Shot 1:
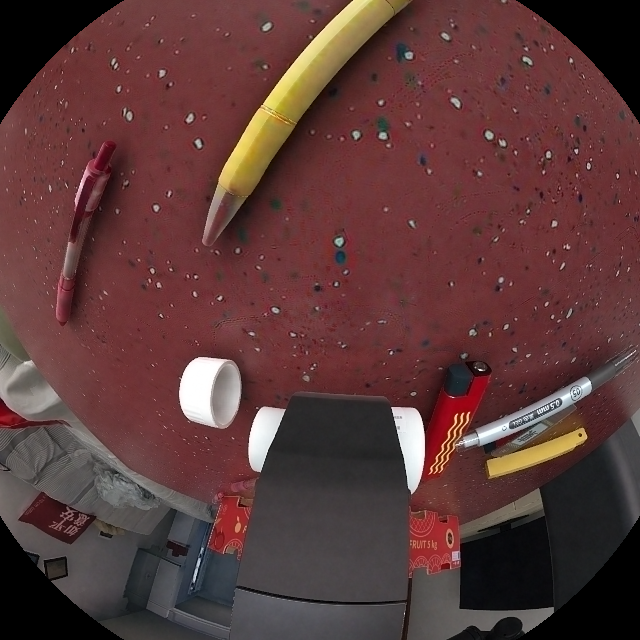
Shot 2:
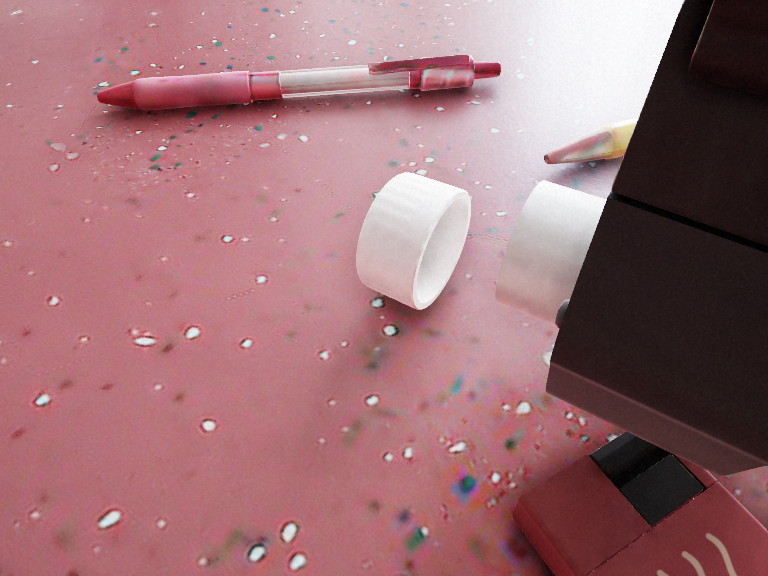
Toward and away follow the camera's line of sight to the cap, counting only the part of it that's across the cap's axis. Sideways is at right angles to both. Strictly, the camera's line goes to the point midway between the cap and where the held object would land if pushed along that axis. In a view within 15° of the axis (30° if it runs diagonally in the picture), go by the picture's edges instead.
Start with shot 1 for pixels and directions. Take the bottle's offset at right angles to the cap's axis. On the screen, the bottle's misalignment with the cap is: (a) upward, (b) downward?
(b) downward
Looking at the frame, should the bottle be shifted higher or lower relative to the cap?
Higher
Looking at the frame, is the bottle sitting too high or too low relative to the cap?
Too low
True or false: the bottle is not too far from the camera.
True
